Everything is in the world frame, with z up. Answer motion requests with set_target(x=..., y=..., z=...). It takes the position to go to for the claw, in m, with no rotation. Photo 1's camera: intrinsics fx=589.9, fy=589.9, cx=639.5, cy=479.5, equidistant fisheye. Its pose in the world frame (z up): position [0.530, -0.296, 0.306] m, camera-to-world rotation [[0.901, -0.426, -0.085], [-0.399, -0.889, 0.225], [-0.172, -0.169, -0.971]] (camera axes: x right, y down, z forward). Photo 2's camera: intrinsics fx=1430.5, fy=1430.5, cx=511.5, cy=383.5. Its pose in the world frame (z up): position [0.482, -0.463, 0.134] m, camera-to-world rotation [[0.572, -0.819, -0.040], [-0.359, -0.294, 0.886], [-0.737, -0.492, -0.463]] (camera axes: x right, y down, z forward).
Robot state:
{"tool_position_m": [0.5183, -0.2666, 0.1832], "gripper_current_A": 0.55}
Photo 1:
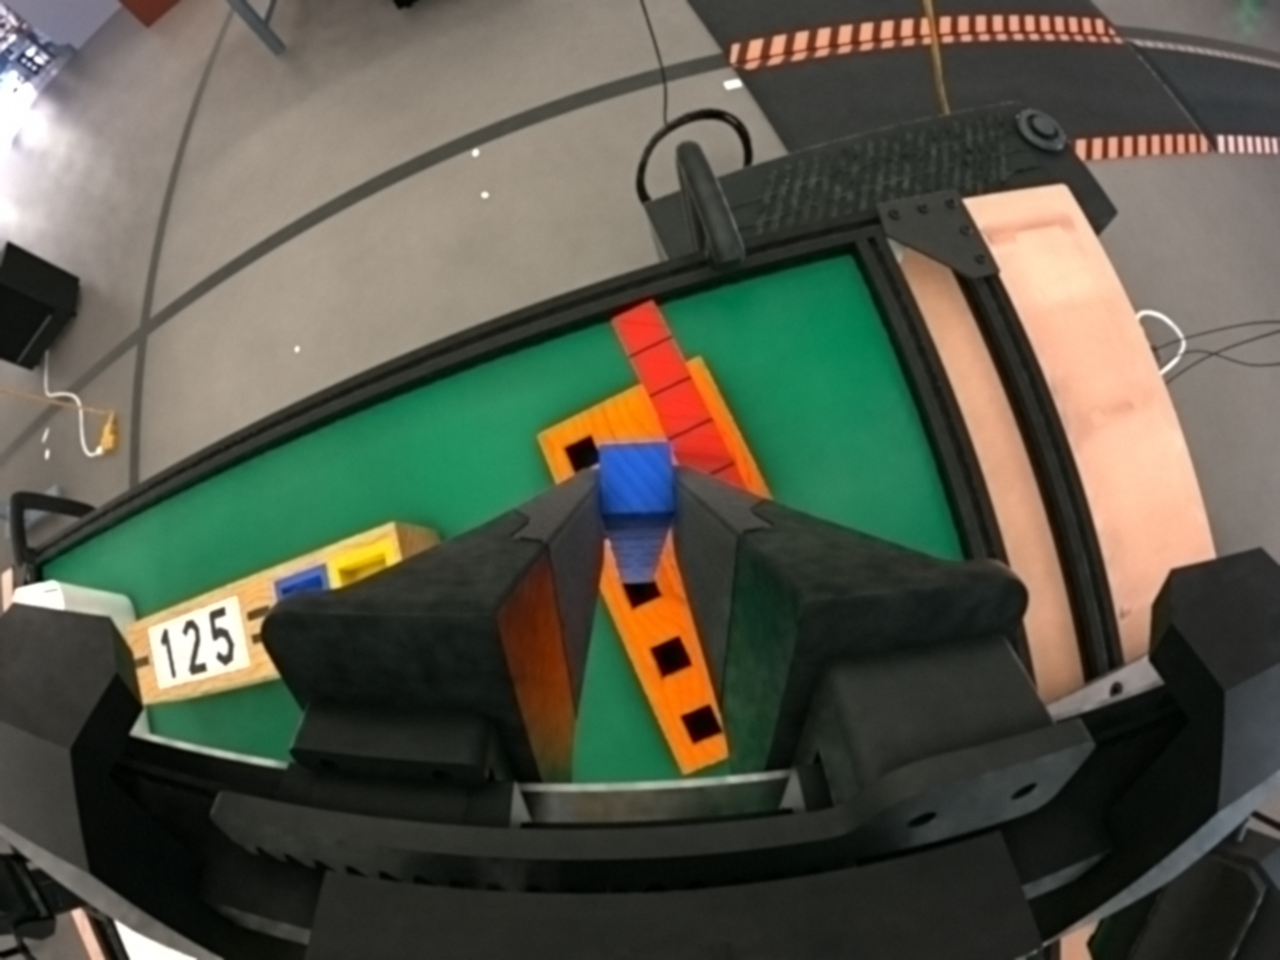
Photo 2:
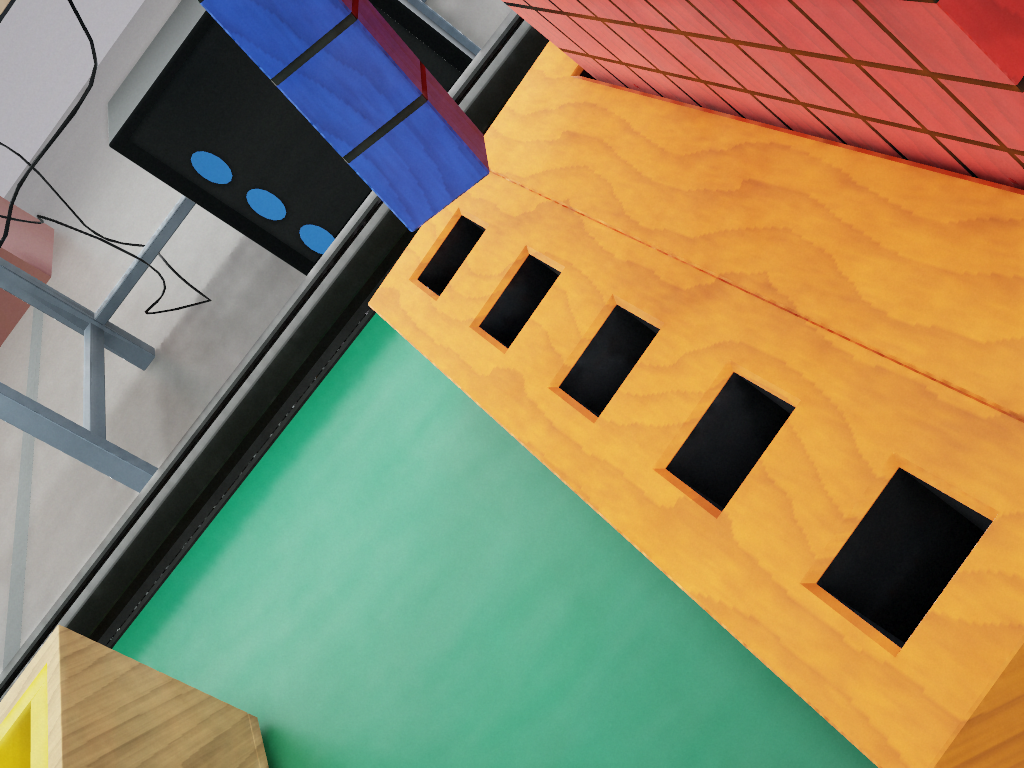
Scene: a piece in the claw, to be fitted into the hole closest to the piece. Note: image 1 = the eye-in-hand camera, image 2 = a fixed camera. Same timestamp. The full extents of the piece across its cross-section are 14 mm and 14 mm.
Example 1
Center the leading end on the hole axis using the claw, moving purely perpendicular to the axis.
set_target(x=0.5109, y=-0.2737, z=0.1832)
